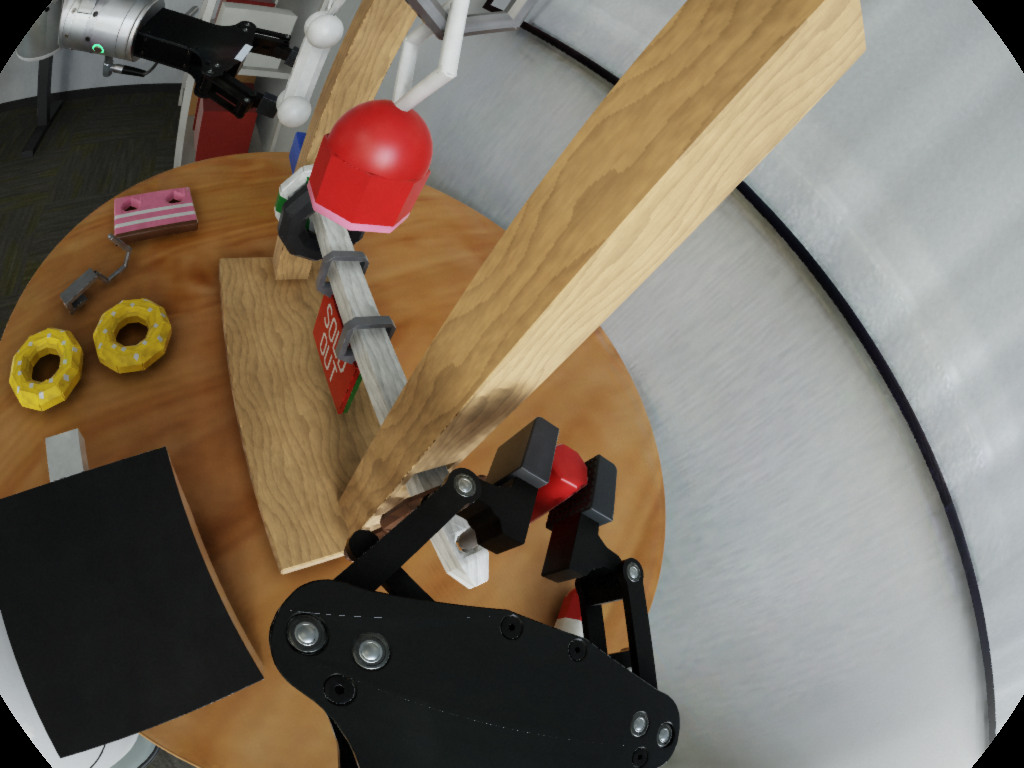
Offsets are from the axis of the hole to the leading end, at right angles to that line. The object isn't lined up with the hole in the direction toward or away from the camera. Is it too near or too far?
Too near
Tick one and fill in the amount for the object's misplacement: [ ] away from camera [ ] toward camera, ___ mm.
Toward camera, 5 mm
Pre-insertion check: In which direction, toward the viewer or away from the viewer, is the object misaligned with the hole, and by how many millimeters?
Toward the viewer, 5 mm
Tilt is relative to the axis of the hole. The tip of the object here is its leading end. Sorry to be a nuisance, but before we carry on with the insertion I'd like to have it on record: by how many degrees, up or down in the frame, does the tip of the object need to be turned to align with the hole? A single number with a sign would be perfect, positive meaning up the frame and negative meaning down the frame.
+3°
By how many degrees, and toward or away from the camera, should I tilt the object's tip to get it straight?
8 degrees, away from the camera.
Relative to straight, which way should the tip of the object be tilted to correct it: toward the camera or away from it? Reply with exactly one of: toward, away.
away
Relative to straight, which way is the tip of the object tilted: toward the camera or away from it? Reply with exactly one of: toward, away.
toward
